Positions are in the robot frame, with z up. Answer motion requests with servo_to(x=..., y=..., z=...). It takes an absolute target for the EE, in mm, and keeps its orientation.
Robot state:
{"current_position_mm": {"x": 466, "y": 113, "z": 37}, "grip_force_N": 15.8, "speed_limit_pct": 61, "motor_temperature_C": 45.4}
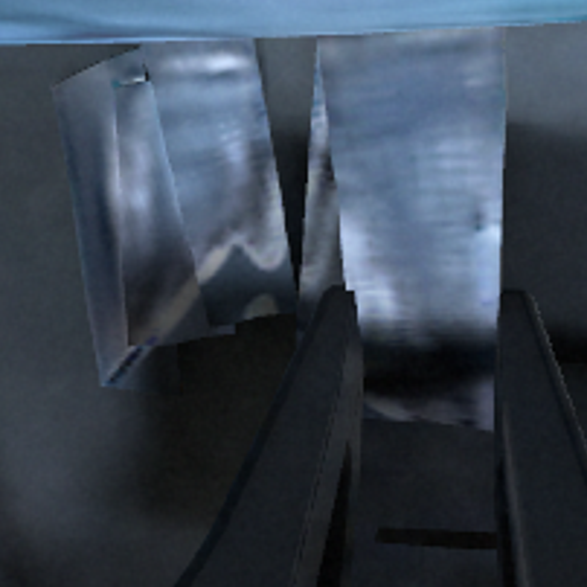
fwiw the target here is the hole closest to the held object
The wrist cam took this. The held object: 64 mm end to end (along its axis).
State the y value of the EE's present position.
113 mm

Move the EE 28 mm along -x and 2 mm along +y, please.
servo_to(x=438, y=115, z=37)
